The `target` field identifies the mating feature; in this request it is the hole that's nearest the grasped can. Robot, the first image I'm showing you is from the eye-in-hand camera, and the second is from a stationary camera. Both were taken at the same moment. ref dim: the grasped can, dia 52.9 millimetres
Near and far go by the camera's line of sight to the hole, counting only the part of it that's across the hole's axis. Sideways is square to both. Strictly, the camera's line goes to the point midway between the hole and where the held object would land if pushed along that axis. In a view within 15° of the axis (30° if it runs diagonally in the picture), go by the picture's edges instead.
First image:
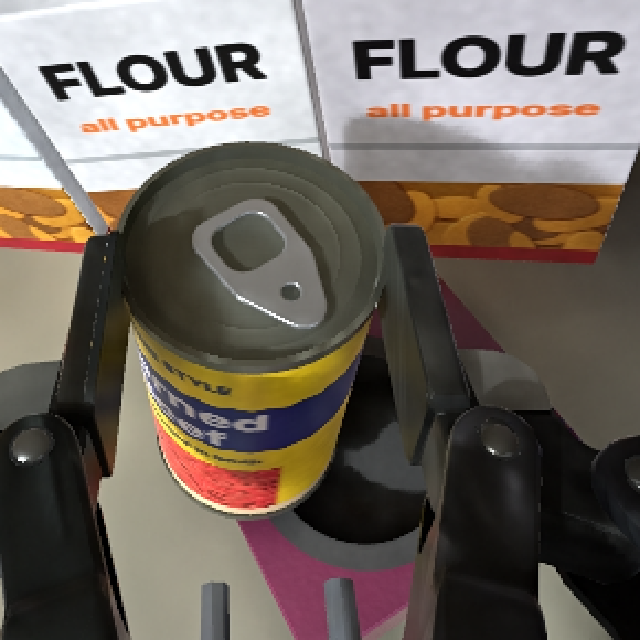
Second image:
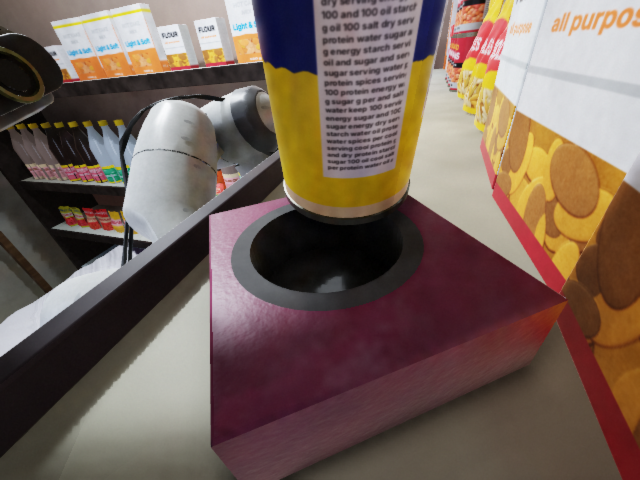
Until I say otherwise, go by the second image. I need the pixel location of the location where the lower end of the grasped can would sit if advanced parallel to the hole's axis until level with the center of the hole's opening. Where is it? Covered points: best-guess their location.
(346, 198)
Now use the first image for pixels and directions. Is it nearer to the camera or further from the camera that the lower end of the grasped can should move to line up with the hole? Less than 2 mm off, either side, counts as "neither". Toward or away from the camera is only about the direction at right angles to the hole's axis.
Nearer
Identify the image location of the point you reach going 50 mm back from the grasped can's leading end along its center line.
(249, 343)
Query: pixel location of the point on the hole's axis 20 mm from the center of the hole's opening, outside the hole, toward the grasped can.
(353, 420)
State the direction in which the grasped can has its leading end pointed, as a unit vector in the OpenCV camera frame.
[0.00, 0.63, 0.77]
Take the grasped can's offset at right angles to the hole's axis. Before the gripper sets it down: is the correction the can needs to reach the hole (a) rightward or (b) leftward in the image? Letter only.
a
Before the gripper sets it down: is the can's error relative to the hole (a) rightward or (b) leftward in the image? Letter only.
b
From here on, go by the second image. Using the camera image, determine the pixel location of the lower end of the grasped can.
(345, 182)
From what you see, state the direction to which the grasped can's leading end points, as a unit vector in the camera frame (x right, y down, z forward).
[0.06, 0.67, 0.74]
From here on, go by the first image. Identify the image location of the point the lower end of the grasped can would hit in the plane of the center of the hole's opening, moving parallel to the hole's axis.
(252, 432)
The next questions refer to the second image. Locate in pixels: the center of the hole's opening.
(325, 238)
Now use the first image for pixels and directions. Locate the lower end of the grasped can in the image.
(247, 424)
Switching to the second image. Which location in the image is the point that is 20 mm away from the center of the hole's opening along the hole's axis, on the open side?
(319, 186)
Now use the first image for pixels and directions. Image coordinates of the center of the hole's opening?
(359, 442)
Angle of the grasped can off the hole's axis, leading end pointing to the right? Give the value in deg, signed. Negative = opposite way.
-12.9
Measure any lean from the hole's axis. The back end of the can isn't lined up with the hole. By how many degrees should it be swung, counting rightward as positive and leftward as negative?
-12.9°
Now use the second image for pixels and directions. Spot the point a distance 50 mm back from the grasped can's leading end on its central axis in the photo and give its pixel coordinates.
(347, 43)
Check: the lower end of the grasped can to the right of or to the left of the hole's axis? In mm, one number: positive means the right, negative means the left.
9.4
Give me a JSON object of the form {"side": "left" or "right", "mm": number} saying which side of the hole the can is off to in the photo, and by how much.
{"side": "right", "mm": 9.4}
